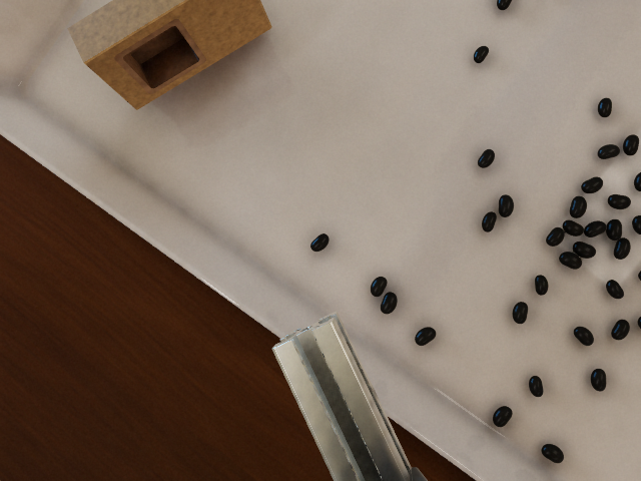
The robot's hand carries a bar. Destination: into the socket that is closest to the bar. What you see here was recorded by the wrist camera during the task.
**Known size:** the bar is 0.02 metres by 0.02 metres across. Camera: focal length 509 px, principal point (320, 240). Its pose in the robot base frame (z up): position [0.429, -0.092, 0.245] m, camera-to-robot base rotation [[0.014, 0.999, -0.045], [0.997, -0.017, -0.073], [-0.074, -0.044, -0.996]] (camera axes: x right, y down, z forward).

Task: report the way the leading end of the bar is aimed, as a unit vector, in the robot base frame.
[-0.91, -0.42, 0.04]

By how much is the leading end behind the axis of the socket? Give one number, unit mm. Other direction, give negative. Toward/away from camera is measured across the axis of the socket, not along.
-8

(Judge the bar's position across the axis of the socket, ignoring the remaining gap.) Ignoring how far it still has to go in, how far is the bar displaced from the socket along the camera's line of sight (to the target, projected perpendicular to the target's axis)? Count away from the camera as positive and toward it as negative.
-8 mm

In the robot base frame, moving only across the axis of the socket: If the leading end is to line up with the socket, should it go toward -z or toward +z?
-z

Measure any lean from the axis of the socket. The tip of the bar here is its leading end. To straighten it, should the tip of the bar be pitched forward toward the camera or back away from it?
The tip should be pitched back away from the camera.

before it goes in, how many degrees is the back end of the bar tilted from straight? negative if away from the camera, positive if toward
-15°

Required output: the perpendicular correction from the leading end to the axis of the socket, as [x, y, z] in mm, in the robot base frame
[2.0, -0.4, -7.4]

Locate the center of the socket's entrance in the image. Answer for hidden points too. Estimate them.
(163, 59)

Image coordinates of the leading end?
(306, 328)

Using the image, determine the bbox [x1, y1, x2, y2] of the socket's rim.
[121, 24, 200, 89]

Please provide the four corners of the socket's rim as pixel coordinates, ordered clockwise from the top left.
(121, 57), (175, 24), (200, 60), (152, 89)

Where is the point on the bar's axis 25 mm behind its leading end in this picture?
(340, 402)

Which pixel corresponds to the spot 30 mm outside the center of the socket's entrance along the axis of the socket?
(194, 118)

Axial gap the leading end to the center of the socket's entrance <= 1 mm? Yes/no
No

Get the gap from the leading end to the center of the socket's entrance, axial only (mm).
120 mm

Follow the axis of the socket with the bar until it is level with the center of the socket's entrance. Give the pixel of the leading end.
(156, 45)
